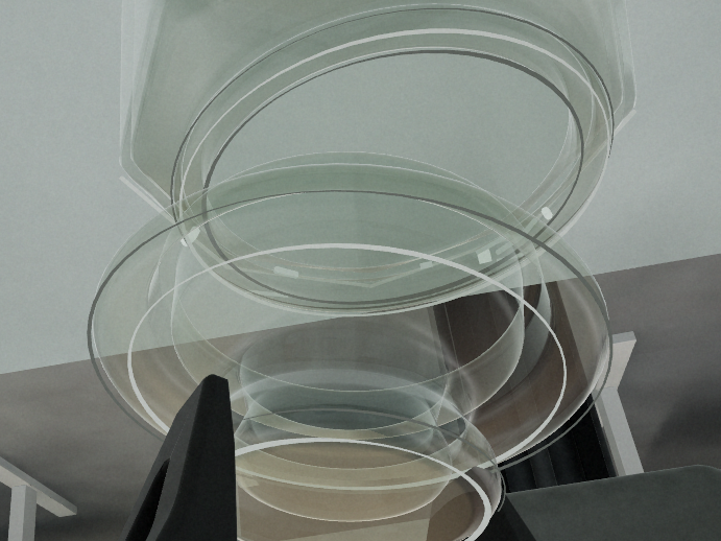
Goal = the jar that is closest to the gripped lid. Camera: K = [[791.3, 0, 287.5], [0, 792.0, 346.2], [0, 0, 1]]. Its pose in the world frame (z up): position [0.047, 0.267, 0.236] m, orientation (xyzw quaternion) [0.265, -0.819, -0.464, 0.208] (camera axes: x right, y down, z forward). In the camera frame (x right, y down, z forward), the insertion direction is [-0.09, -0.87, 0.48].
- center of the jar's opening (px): [390, 202]
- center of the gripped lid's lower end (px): [346, 293]
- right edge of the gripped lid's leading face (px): [540, 280]
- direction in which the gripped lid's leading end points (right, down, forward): [0.08, -0.81, 0.58]
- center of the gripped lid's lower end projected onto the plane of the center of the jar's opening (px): [333, 208]
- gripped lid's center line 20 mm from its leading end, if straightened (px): [359, 380]
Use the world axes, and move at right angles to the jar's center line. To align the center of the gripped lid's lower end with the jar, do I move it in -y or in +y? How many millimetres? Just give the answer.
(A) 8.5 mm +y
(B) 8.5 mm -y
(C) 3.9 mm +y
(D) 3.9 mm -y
B
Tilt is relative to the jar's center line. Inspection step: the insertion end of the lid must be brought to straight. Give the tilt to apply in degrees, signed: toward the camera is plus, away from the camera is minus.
9°
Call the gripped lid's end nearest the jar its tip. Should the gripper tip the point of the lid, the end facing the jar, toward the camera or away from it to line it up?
Toward the camera
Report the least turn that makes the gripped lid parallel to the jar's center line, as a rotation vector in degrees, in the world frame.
[1, -12, 0]
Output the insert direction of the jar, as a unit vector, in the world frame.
[0.00, 0.00, -1.00]
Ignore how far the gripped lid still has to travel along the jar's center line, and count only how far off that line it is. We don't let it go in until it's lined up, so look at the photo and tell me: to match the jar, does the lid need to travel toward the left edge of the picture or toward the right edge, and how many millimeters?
Toward the right edge, 12.5 mm
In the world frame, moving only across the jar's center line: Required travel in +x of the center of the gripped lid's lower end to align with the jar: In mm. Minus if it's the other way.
-9.3
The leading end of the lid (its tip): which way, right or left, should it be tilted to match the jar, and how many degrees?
Left, 8°
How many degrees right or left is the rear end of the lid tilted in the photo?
8° left.
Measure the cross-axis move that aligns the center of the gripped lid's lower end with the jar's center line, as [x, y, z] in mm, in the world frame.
[-9.3, -8.5, 0.0]
